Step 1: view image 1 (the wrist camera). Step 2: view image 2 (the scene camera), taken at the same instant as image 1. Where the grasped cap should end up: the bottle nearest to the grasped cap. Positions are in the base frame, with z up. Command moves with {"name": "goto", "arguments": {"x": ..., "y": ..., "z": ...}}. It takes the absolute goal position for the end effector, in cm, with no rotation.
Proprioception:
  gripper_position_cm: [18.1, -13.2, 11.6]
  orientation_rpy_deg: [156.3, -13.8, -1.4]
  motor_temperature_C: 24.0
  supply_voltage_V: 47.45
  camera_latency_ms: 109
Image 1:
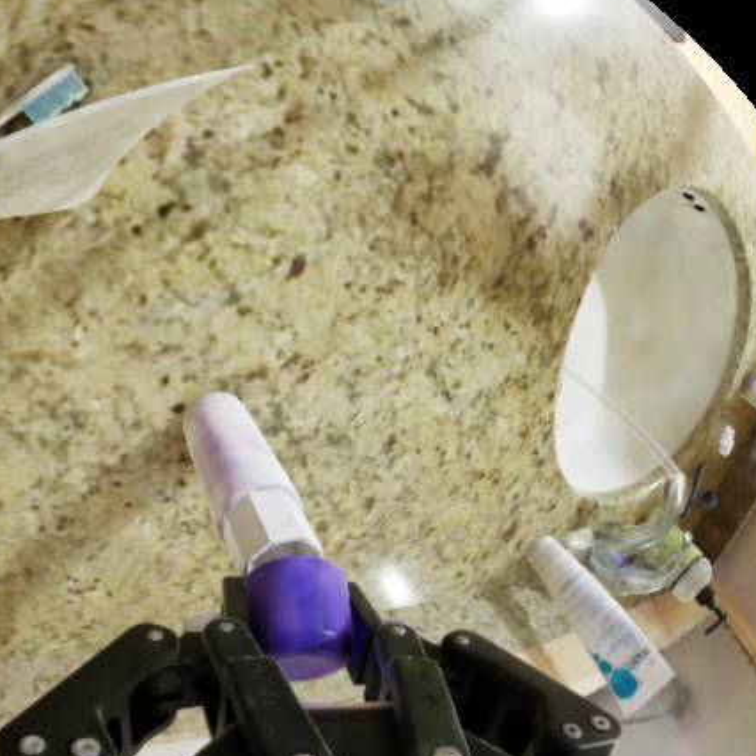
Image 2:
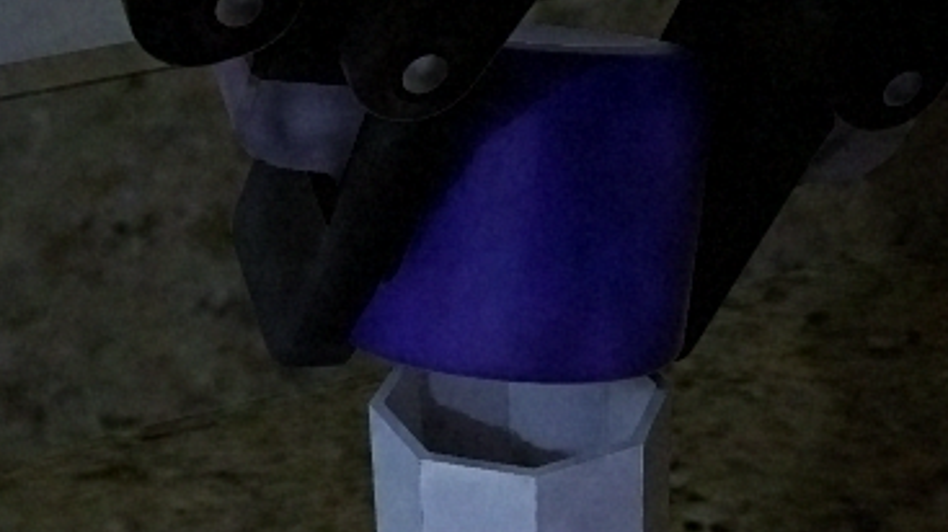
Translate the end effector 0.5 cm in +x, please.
{"name": "goto", "arguments": {"x": 18.6, "y": -13.2, "z": 11.6}}
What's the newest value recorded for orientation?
[156.3, -13.8, -1.4]
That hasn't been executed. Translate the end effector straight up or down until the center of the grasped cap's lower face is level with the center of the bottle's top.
{"name": "goto", "arguments": {"x": 18.1, "y": -13.2, "z": 11.0}}
